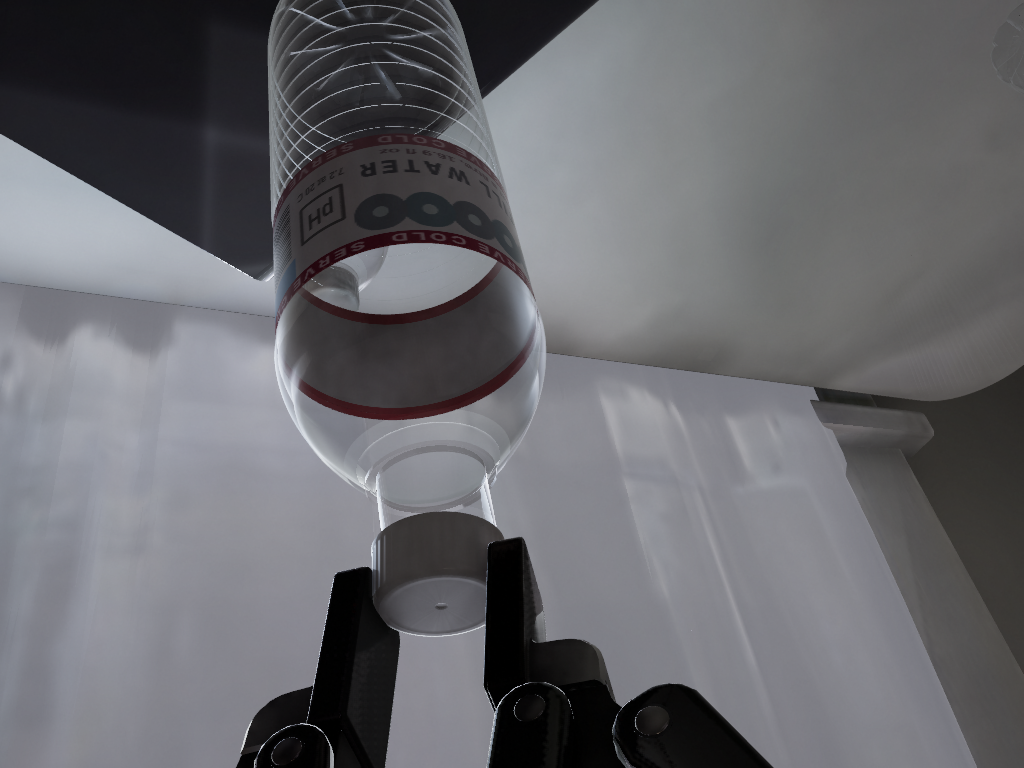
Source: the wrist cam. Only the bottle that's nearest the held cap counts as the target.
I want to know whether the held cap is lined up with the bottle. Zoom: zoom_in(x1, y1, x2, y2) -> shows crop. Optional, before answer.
zoom_in(280, 430, 510, 660)
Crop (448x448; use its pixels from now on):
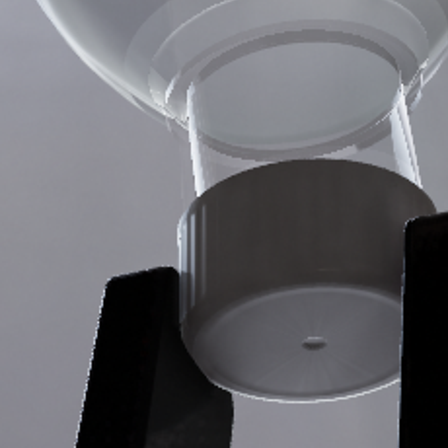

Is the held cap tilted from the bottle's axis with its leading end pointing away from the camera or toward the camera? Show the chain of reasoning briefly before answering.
Leading end at (309, 233)
10 mm back along its center line: (313, 318)
If it were straight, that would be at (321, 320)
The difference has a component of 2.9 px toward the camera
At about 4.39 px/mm, that's 2.9 / 4.39 = 0.7 mm
Its tail end leans asin(0.7 / 10) = 4° that way, so its leading end points away from the camera
=> Away

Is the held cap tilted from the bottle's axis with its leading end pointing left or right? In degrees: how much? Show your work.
Leading end at (309, 233)
10 mm back along its center line: (313, 318)
If it were straight, that would be at (321, 320)
The difference has a component of 8.2 px left
At about 9.9 px/mm, that's 8.2 / 9.9 = 0.8 mm
Its tail end leans asin(0.8 / 10) = 5° that way, so its leading end points right
=> 5° right
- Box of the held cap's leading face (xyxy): [177, 158, 438, 301]
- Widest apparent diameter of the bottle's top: 261 px
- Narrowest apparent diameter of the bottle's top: 141 px
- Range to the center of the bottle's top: 19.4 cm
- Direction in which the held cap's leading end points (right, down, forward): [-0.10, -0.73, 0.67]
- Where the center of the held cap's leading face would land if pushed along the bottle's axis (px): (291, 109)
